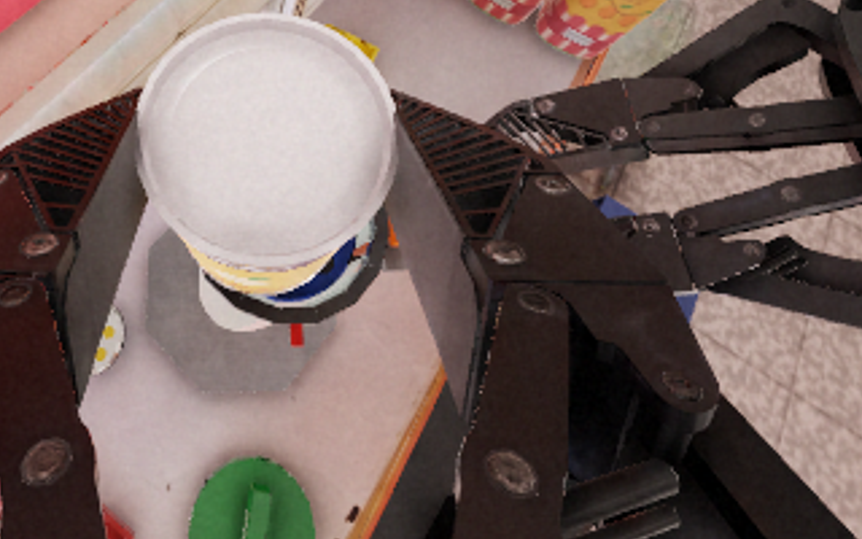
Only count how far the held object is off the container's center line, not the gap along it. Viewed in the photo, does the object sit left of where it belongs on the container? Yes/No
Yes

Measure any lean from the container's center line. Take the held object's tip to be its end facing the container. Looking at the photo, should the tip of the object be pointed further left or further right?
It should be pointed further left.

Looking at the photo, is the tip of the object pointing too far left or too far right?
It's pointing too far right.
